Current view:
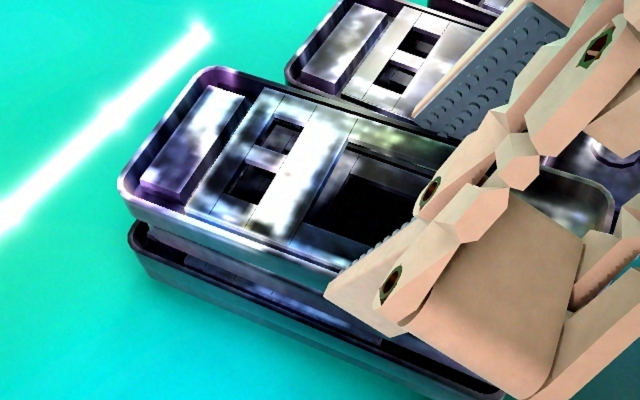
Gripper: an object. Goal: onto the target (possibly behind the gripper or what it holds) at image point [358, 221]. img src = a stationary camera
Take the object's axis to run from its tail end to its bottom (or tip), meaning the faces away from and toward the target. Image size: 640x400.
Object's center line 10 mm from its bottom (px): (359, 193)
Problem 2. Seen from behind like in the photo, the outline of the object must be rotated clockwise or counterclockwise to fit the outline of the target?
clockwise
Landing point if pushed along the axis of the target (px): (358, 235)
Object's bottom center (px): (359, 213)
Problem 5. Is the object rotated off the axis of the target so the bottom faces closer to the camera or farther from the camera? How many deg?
0°
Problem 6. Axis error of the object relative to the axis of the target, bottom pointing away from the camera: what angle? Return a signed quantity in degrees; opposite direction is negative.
0
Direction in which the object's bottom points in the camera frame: [0.03, 0.57, 0.82]
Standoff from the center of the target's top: 12.3 mm
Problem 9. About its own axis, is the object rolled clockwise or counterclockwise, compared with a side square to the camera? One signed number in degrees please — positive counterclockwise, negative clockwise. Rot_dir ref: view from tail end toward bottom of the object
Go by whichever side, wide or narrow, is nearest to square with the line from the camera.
-20
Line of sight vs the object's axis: 33°
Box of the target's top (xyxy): [131, 95, 592, 391]
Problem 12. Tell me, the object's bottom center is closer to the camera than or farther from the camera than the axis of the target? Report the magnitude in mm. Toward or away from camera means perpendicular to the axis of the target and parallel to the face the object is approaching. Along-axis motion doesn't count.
5.2 mm closer
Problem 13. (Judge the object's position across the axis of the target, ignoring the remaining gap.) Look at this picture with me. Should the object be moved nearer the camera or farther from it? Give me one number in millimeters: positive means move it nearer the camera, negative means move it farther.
-5.2 mm
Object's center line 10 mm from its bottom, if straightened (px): (359, 193)
